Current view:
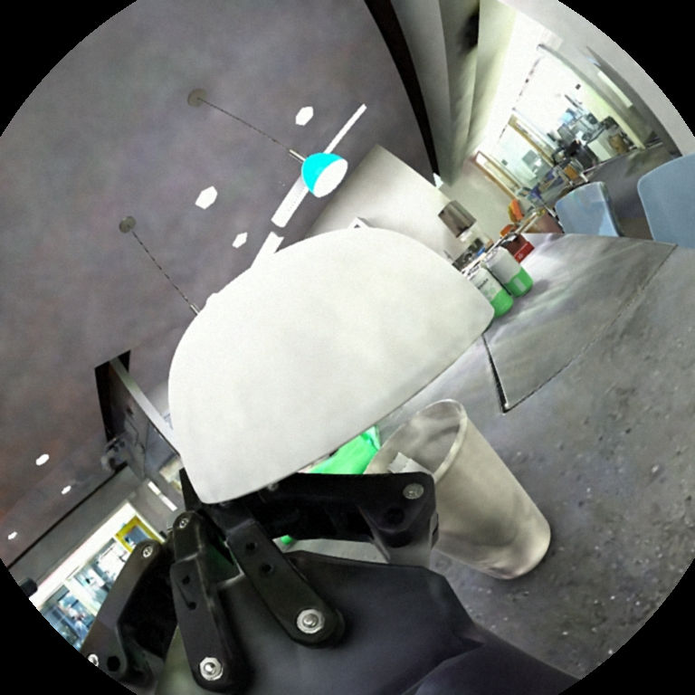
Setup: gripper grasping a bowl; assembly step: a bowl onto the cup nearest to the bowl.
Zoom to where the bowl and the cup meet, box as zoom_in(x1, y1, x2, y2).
zoom_in(140, 260, 560, 680)
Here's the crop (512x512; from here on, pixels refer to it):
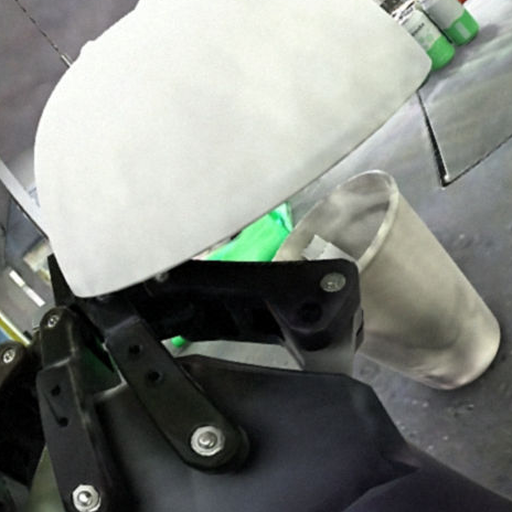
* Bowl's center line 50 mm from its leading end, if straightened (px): (165, 92)
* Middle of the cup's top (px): (323, 236)
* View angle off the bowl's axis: 84°
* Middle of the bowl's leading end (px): (249, 172)
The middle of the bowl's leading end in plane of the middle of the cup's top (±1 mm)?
No
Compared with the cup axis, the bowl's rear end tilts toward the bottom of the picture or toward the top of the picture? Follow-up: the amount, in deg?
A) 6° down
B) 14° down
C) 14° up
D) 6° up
C
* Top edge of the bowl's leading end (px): (396, 69)
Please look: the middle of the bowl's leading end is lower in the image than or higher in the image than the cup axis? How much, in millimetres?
Lower, 0.9 mm
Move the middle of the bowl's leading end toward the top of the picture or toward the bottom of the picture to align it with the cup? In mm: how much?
Up, 0.9 mm
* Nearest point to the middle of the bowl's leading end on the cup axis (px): (247, 167)
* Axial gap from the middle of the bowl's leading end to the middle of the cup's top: 53.1 mm
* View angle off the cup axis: 66°
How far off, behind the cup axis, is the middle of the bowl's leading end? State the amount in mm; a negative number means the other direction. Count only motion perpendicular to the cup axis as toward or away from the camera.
-18.3
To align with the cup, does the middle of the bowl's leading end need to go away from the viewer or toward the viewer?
Away
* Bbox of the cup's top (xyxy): [262, 169, 393, 311]
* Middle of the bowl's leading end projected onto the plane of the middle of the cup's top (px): (334, 247)
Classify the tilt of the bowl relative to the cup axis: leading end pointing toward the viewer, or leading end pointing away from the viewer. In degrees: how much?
Toward, 2°
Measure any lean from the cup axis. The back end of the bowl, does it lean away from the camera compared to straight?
Yes
